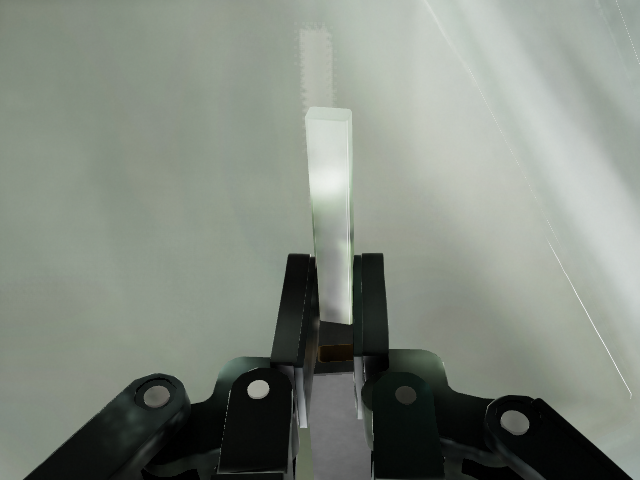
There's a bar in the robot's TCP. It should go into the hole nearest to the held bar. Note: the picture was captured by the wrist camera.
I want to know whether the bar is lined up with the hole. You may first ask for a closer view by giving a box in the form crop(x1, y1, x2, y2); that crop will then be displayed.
crop(200, 220, 420, 440)
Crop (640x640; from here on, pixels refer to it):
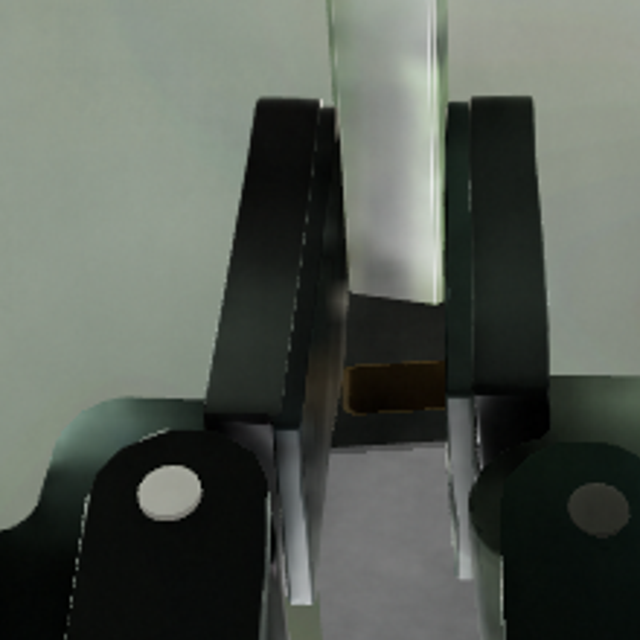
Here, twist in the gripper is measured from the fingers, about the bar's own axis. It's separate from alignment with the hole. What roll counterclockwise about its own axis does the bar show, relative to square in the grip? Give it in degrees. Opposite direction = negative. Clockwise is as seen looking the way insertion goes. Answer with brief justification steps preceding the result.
Across its leading end, its midline runs from (349, 275) to (449, 288)
Square in the fingers, that would run from (348, 282) to (450, 281)
So it's rolled about 11° clockwise
Answer: -11
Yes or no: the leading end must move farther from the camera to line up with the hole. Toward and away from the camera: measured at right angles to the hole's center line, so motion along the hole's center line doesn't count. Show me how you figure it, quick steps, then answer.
Leading end at (399, 281), hole at (405, 386)
Gap along the axis ≈ 10.3 mm
Pushed straight in, it lands at (403, 371)
Its miss has a component of 15.4 px farther from the camera
Scale that way ≈ 6.83 px/mm
Offset = 15.4 / 6.83 = 2.3 mm
Answer: No
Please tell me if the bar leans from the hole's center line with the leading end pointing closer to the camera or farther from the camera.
Farther
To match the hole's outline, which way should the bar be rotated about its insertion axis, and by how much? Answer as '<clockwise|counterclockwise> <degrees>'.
counterclockwise 15
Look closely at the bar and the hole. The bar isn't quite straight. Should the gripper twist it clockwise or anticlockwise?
anticlockwise
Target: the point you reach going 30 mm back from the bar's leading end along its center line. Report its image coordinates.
(388, 23)
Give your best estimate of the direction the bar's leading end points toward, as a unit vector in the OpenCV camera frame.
[0.05, 0.77, 0.63]
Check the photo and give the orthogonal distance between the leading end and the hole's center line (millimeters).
2.3 mm
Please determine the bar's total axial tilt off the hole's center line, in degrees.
10 deg
